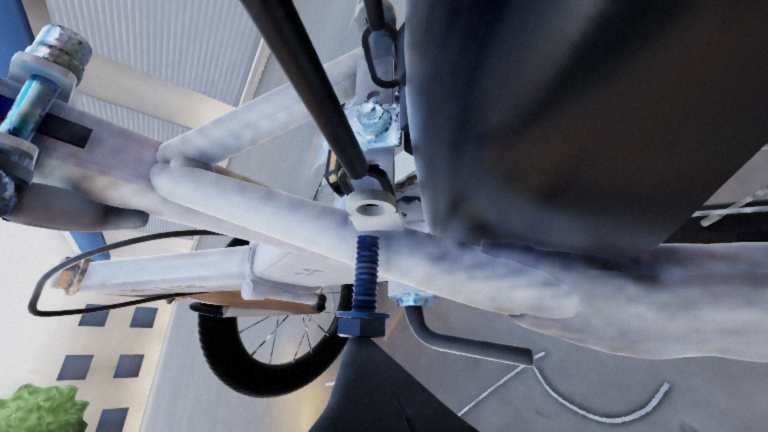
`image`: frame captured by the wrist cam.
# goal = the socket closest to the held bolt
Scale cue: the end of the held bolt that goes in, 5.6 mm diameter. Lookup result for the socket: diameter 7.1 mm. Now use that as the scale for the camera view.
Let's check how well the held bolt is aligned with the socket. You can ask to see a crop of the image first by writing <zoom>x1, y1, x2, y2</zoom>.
<zoom>230, 180, 430, 380</zoom>
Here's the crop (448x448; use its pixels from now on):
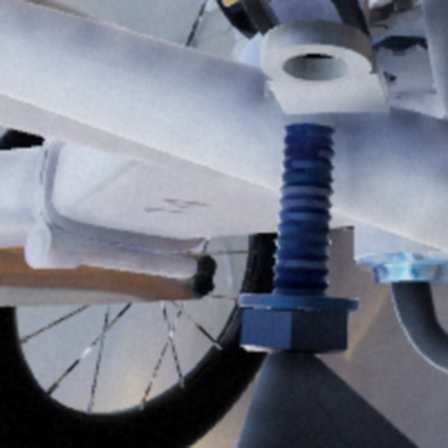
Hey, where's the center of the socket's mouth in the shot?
(316, 68)
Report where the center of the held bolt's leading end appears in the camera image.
(309, 130)
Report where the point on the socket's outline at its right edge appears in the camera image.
(349, 69)
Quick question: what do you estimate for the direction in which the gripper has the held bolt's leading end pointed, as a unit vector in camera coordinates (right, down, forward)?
[0.04, -0.95, 0.32]
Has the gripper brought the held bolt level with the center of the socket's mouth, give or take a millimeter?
no
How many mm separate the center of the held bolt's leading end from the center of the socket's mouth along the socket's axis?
6 mm
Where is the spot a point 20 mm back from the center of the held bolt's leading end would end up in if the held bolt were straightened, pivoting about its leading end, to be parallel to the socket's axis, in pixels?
(300, 328)
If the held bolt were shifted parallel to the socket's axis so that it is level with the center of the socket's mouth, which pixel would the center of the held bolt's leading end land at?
(312, 76)
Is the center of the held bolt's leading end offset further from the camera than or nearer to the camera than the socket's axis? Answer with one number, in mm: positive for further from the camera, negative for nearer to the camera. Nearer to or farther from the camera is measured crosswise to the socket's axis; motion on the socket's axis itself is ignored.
2
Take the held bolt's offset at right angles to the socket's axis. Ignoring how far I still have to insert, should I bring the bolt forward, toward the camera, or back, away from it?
I should bring it forward.
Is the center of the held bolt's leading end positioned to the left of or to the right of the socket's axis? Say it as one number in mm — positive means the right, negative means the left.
0
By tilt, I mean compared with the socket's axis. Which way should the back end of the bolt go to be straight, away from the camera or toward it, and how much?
Toward the camera, 5 degrees.
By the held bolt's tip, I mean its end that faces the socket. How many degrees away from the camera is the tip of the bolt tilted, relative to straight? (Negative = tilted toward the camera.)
-5°
